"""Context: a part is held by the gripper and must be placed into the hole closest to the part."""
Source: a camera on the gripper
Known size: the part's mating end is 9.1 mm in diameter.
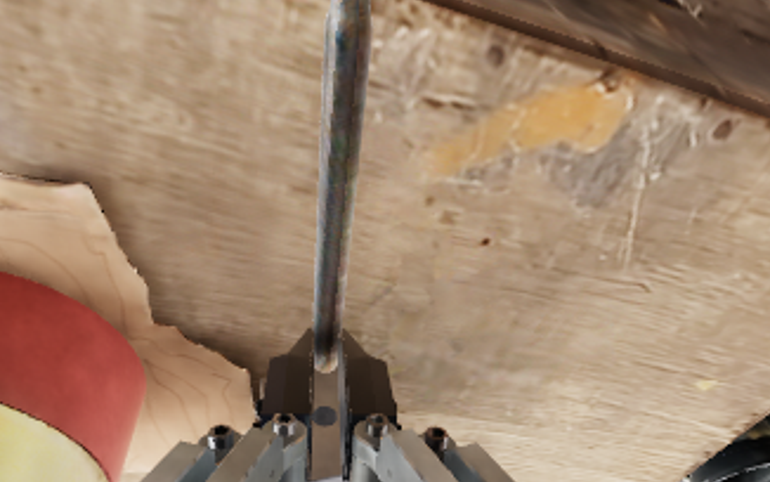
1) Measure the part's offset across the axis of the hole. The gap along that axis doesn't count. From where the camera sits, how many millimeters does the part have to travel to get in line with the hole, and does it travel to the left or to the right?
1.7 mm, to the right
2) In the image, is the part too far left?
Yes
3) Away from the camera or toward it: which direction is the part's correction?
Away from the camera.
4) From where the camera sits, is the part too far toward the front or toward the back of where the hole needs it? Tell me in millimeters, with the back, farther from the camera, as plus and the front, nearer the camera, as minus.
-1.7 mm
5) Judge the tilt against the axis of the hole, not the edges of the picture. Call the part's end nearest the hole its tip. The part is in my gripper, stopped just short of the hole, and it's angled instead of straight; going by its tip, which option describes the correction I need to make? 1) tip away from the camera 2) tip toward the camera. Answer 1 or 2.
2
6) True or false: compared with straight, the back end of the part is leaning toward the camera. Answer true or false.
true
